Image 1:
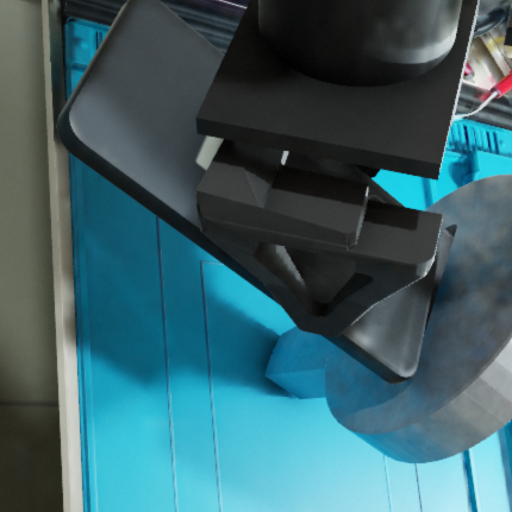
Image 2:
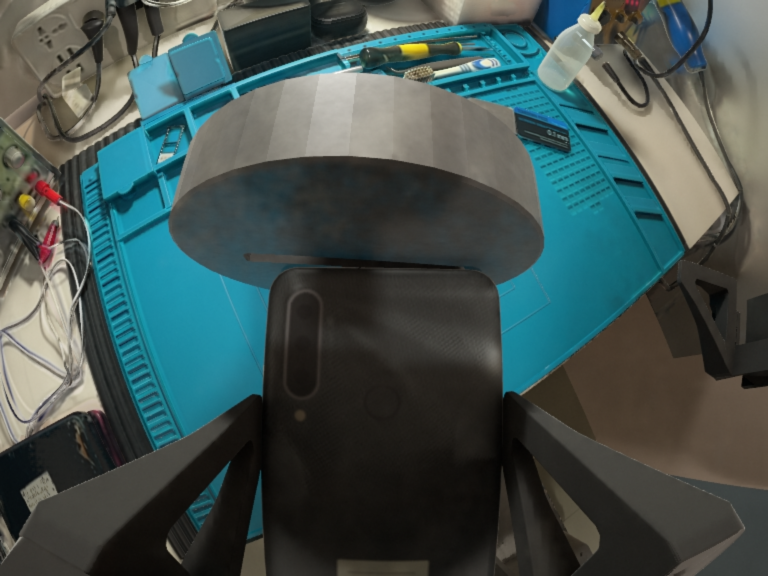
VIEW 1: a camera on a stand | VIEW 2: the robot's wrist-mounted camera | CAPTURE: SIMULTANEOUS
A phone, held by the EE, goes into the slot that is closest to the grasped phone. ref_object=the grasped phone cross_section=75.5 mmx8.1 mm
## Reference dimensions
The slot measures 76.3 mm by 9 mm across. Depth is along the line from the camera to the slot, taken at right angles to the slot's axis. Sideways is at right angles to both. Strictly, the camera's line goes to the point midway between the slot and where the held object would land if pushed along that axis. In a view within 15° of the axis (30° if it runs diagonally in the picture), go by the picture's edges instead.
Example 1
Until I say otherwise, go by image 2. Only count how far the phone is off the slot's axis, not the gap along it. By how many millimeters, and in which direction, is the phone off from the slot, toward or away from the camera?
2.8 mm toward the camera
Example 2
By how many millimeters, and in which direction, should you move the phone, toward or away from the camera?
2.8 mm away from the camera
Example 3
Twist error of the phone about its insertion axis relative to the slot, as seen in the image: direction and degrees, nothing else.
counterclockwise 7°
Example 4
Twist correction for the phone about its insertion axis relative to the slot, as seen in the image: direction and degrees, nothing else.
clockwise 7°
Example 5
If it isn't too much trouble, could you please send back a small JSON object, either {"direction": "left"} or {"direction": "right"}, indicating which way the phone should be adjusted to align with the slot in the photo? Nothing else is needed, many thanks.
{"direction": "left"}
